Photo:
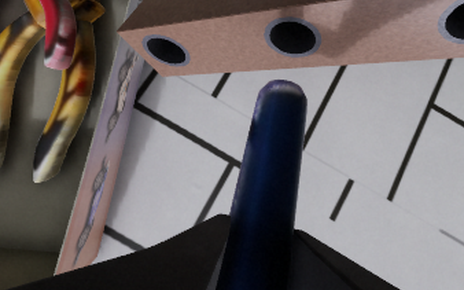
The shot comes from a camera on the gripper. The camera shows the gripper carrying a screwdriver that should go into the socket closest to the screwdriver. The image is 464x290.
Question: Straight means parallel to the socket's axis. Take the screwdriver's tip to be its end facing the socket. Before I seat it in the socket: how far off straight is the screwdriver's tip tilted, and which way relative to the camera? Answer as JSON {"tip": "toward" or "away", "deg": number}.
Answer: {"tip": "toward", "deg": 5}
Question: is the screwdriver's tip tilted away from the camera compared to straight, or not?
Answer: no
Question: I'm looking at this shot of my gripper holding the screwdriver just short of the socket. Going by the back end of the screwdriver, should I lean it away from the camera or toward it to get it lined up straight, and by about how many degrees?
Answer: Toward the camera, 5°
